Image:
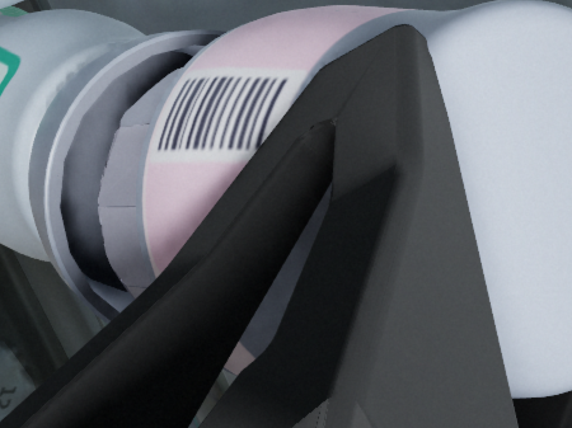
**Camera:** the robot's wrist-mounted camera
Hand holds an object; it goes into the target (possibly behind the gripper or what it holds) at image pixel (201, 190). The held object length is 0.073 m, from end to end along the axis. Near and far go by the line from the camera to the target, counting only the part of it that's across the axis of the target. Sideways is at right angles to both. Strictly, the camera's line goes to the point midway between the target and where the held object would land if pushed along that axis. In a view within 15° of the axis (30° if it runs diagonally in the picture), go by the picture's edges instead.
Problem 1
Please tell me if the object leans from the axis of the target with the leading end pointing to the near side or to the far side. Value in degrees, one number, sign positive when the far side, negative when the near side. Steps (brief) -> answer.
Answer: If it were straight, the object would be seen about 26° from end-on
It's seen about 30° from end-on
Its back end leans 30 - 26 = 4° to the far side, so its leading end points to the near side
Answer: -4

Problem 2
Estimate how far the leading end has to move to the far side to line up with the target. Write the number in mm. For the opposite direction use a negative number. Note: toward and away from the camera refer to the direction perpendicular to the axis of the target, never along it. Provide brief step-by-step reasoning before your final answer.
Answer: Leading end at (228, 202), target at (201, 190)
Gap along the axis ≈ 10.8 mm
Pushed straight in, it lands at (202, 191)
Its miss has a component of 1.4 px to the far side
Scale that way ≈ 5.48 px/mm
Offset = 1.4 / 5.48 = 0.3 mm
Answer: -0.3

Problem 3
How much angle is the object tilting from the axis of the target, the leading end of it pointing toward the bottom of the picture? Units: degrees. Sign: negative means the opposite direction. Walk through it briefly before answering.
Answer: Leading end at (228, 202)
50 mm back along its center line: (427, 198)
If it were straight, that would be at (387, 265)
The difference has a component of 76.3 px toward the top of the picture
At about 7.89 px/mm, that's 76.3 / 7.89 = 9.7 mm
Its back end leans asin(9.7 / 50) = 11° that way, so its leading end points toward the bottom of the picture
Answer: +11
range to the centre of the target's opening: 22.3 cm
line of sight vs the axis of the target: 24°
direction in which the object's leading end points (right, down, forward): [-0.54, 0.03, 0.84]
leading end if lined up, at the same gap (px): (227, 200)
